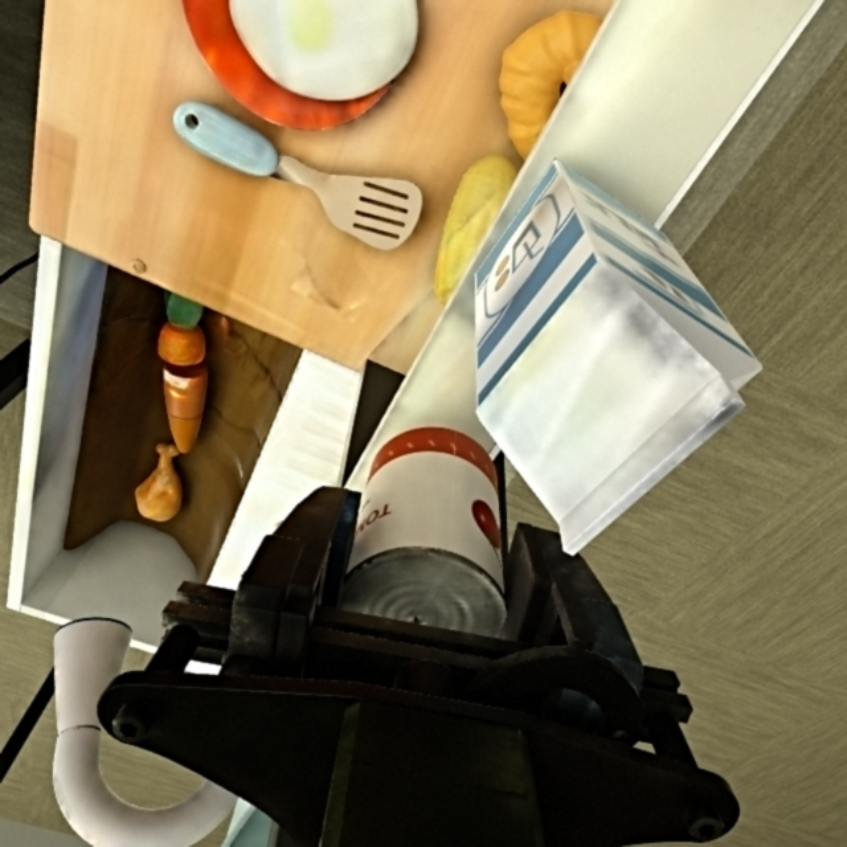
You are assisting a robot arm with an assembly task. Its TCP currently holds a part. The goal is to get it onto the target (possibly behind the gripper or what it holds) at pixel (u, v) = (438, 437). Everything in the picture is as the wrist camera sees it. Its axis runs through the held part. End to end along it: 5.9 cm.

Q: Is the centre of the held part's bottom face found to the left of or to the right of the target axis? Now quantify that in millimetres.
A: left, 0.4 mm

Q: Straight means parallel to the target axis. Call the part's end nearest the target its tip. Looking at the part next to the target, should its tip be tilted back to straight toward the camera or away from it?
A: Its tip should be tilted back toward the camera.

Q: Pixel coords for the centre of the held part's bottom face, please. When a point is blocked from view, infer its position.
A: (432, 481)

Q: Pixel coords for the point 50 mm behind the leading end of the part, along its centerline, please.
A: (424, 594)

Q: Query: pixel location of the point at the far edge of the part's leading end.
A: (428, 531)

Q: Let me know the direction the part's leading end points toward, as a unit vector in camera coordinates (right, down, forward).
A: [0.06, -0.49, 0.87]

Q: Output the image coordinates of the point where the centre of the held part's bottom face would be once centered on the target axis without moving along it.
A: (434, 482)

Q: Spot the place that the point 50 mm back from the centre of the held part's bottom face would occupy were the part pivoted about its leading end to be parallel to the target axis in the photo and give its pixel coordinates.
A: (421, 610)

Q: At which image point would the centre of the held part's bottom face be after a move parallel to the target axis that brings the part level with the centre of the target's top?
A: (437, 436)
